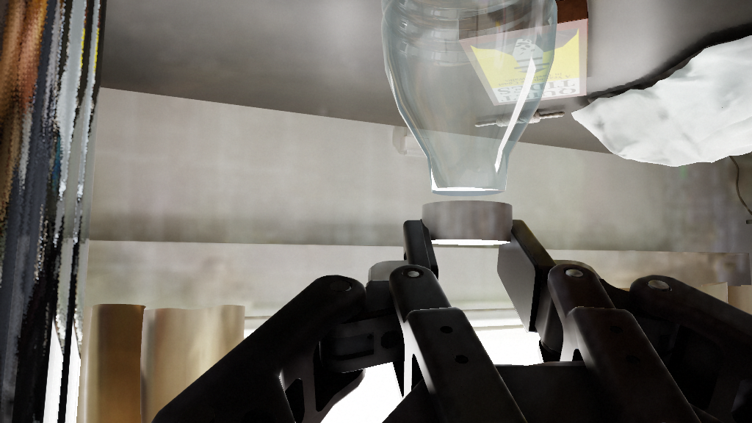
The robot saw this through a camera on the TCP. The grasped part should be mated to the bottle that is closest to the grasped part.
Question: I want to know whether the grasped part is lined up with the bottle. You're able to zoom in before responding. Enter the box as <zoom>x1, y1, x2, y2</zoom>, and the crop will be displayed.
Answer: <zoom>390, 140, 520, 270</zoom>
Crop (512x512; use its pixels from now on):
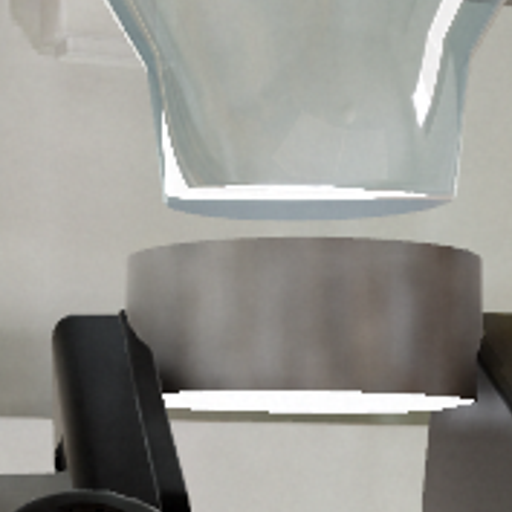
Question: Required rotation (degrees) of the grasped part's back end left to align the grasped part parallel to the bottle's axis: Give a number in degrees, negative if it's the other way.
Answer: -1
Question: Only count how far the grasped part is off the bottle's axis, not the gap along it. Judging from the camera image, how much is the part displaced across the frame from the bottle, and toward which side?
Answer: 0.7 mm toward the left
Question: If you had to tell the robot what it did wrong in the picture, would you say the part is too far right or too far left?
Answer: I'd say it's too far left.
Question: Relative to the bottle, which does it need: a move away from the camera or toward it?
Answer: away
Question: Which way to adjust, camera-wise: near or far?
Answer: Far.
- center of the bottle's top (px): (308, 200)
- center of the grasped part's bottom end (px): (300, 261)
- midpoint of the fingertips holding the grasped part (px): (283, 410)
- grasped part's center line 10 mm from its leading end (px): (300, 378)
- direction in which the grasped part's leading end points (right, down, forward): [0.02, -0.99, 0.12]
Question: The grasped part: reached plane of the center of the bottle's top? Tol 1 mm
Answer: no
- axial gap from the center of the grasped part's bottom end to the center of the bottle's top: 5.8 mm
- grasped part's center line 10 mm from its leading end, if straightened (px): (302, 378)
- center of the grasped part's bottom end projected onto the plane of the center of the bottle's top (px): (299, 193)
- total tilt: 1°
